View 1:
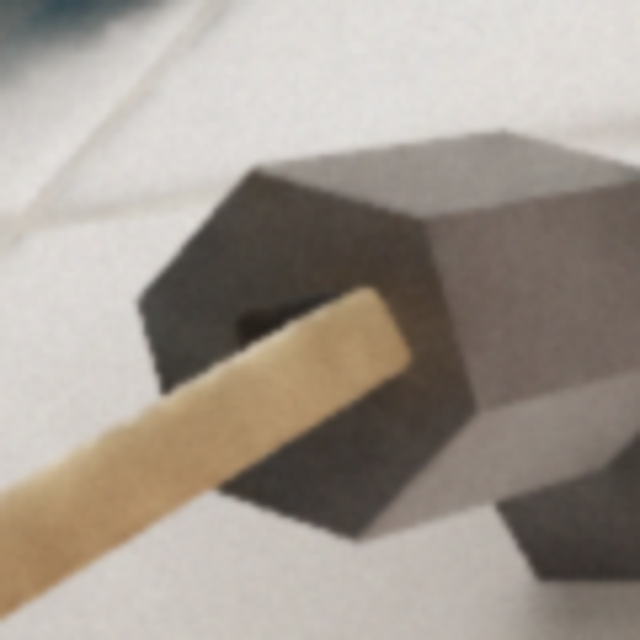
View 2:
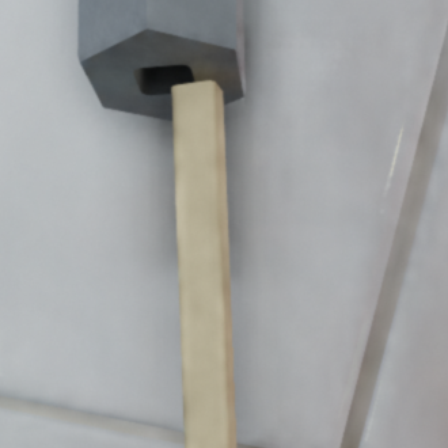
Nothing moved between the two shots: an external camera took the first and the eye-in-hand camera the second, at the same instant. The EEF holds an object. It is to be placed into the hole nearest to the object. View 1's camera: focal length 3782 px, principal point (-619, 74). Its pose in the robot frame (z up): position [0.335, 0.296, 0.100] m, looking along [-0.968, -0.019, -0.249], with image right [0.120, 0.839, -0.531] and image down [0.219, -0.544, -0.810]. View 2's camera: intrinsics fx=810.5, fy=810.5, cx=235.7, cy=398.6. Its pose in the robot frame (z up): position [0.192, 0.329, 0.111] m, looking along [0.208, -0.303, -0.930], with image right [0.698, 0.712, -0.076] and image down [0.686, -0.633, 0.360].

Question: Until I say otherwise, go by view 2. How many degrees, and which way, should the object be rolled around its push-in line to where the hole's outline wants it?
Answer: 9° clockwise.
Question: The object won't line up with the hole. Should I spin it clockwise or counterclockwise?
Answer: Spin it 9° clockwise.
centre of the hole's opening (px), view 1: (301, 354)
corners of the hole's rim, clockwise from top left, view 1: (230, 313), (342, 283), (373, 395), (261, 423)
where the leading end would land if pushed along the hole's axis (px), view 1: (365, 340)
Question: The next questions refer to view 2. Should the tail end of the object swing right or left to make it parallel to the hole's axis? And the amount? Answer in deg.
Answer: 1° left
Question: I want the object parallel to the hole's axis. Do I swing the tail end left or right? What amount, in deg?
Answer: 1° left
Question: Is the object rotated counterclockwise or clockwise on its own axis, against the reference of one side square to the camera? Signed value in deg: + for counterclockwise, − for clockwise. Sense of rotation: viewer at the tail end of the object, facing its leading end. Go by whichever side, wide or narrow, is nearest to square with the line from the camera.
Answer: 17
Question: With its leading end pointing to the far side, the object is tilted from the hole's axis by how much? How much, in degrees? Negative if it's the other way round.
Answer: -9
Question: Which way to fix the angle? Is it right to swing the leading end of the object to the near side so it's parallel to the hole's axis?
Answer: no
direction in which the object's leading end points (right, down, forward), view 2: [-0.04, -1.00, 0.00]
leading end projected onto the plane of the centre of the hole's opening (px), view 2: (197, 78)
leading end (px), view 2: (197, 90)
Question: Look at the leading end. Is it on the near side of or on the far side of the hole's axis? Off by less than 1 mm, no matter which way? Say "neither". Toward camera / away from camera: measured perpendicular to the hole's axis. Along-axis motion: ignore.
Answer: neither
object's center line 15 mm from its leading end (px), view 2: (203, 245)
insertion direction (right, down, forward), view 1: [0.66, -0.05, 0.75]
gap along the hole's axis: 1.2 mm
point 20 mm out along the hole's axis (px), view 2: (167, 279)
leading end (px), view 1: (352, 342)
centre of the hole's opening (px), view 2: (165, 80)
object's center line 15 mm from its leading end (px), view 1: (196, 436)
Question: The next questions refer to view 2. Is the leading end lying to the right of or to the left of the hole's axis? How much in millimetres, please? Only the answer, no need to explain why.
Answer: 3.1 mm right
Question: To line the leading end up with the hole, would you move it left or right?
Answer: left
